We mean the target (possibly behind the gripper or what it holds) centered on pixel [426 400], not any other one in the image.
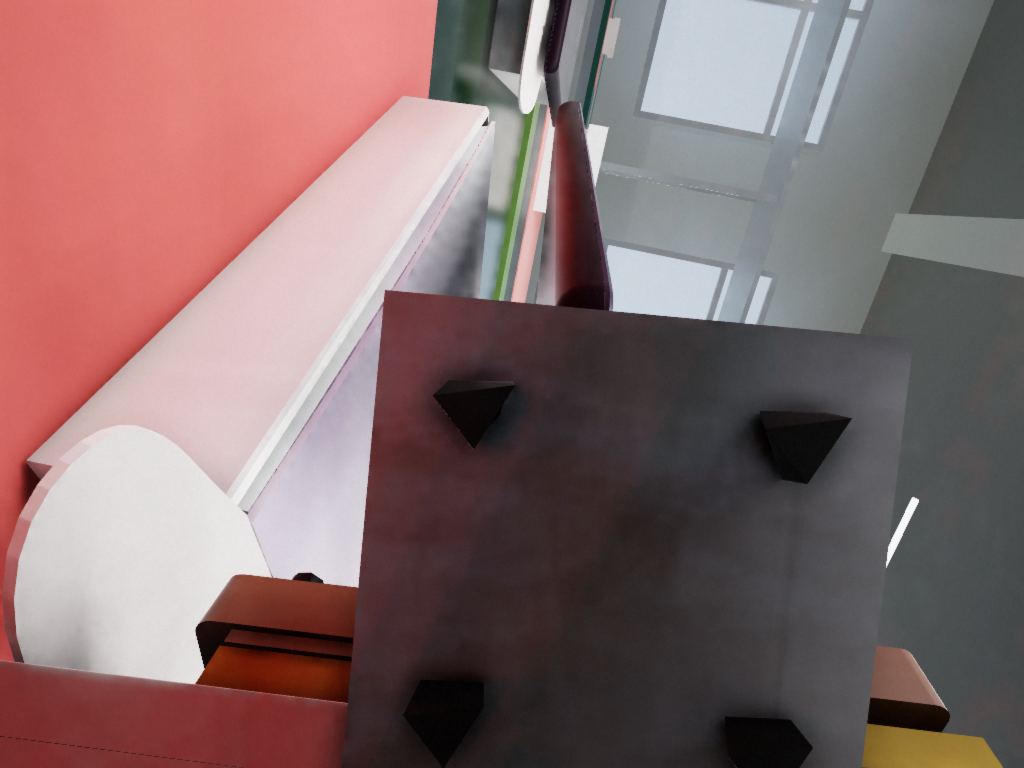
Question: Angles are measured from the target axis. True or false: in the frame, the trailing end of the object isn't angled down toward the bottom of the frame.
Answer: True
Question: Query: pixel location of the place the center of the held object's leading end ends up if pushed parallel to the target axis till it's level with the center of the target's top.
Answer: (440, 322)
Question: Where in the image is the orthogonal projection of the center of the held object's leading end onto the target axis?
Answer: (519, 421)
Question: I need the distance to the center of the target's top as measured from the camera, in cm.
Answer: 18.6 cm
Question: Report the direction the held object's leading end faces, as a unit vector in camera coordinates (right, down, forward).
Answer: [-1.00, -0.09, 0.01]
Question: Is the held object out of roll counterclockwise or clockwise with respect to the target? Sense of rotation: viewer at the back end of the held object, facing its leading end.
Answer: clockwise
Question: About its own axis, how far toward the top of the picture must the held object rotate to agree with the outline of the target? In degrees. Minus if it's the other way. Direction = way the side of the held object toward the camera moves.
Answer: -8
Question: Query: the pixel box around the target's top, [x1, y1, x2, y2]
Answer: [318, 149, 490, 706]
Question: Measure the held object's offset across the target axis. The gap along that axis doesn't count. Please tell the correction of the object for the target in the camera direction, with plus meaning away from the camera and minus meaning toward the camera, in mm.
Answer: +4 mm
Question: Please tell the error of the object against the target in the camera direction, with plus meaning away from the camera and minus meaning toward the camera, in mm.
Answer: -4 mm
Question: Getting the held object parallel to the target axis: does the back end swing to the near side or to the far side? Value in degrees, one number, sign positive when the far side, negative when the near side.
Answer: -3
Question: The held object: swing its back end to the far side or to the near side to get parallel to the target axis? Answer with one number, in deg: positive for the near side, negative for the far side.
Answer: 3
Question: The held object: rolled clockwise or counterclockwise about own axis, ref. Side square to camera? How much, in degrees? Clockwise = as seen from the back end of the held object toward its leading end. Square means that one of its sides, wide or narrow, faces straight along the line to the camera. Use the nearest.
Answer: counterclockwise, 32 deg
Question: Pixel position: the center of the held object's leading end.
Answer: (536, 343)
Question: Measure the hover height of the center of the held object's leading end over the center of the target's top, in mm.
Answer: 31 mm
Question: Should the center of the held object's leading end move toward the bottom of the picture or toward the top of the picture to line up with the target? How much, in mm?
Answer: down, 25 mm
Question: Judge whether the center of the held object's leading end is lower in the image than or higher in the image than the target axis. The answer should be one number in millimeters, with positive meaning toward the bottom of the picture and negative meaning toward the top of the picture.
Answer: -25
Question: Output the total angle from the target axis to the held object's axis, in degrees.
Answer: 7 deg
